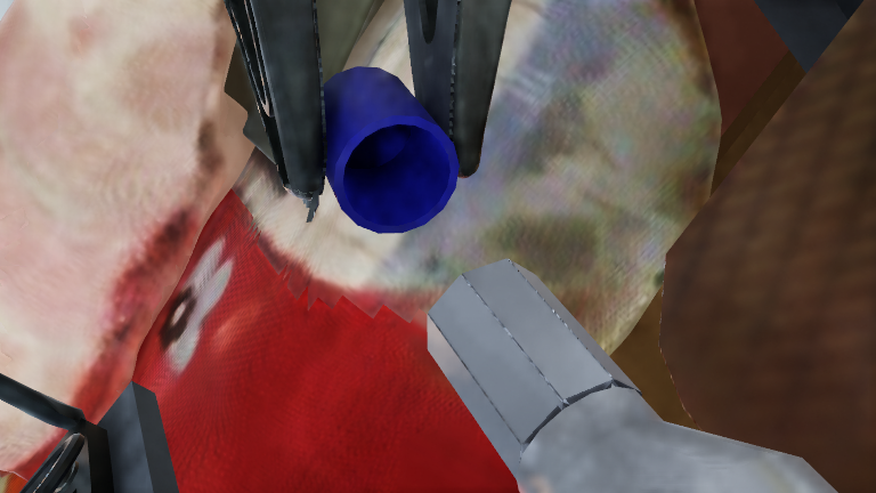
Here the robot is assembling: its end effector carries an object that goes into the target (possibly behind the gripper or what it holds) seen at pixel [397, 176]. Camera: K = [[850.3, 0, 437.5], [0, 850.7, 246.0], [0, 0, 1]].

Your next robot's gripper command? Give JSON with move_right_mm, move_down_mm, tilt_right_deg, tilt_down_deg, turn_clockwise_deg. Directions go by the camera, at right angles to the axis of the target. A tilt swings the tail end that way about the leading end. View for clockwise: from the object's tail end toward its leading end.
{"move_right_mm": -0.1, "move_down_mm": -0.3, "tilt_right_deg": -10, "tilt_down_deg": -8, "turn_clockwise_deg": 0}
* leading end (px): [482, 312]
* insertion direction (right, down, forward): [-0.30, -0.48, 0.83]
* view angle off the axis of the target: 29°
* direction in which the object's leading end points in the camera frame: [-0.45, -0.56, 0.69]
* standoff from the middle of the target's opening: 3.42 cm
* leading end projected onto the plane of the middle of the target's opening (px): [398, 178]
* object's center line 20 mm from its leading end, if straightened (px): [561, 438]
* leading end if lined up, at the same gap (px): [481, 310]
